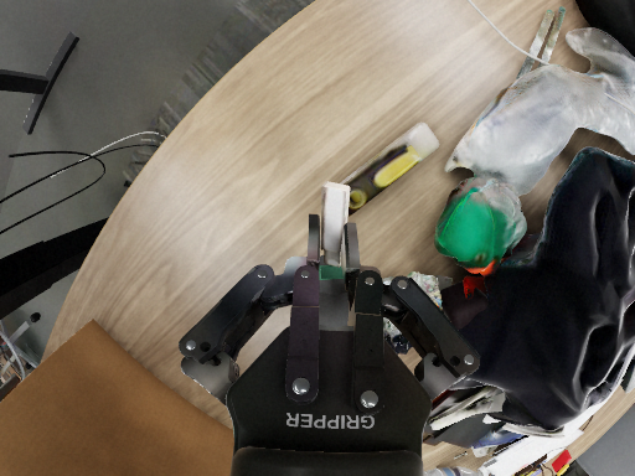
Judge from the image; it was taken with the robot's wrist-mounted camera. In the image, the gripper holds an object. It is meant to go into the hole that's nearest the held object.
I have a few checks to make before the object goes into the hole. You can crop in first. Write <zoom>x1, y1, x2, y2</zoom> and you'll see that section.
<zoom>270, 170, 400, 300</zoom>
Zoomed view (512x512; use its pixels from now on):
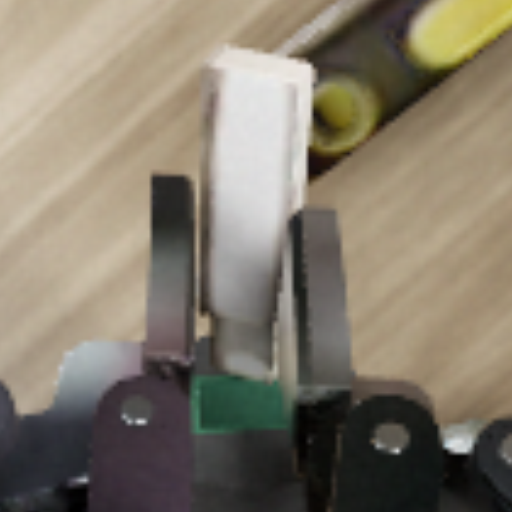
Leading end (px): (244,368)
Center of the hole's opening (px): (253,402)
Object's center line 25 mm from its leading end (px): (251,251)
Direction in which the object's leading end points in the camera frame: [-0.01, 0.78, 0.63]
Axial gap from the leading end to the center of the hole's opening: 8.0 mm
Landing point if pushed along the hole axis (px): (244,402)
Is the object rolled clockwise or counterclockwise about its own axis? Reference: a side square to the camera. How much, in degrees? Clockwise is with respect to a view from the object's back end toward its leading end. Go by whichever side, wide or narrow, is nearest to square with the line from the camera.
Clockwise, 19°
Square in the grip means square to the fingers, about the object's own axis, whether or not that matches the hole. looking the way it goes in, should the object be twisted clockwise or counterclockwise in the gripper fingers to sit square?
counterclockwise
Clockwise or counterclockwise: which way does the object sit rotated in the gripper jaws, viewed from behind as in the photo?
Clockwise
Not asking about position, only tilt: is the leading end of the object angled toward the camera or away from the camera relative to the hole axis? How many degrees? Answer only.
Away, 1°
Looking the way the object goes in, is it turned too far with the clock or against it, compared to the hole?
With it
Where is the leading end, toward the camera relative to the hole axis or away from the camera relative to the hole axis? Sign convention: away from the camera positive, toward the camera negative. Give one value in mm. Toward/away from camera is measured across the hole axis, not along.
0.1
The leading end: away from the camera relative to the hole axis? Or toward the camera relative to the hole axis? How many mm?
Away, 0.1 mm
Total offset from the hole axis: 1.5 mm
